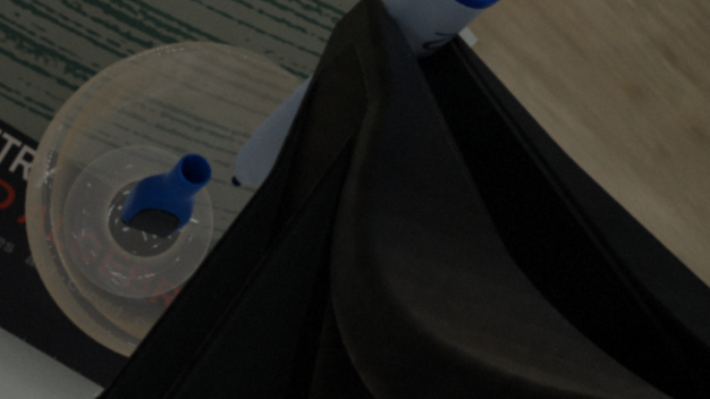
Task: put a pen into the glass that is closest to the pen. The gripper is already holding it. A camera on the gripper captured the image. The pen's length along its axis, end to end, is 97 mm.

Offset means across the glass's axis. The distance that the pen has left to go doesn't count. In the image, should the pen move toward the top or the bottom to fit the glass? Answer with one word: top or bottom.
bottom
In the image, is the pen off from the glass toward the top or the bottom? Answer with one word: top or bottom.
top
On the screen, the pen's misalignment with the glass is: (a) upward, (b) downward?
(a) upward
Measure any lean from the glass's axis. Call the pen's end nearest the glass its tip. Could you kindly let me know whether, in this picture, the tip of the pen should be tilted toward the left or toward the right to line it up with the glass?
The tip should be tilted toward the right.
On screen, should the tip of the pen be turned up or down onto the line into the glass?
up
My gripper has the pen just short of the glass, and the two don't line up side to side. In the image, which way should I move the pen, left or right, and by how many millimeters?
Left, 1.0 mm
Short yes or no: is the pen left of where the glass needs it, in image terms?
No
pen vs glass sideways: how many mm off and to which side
1.0 mm, right
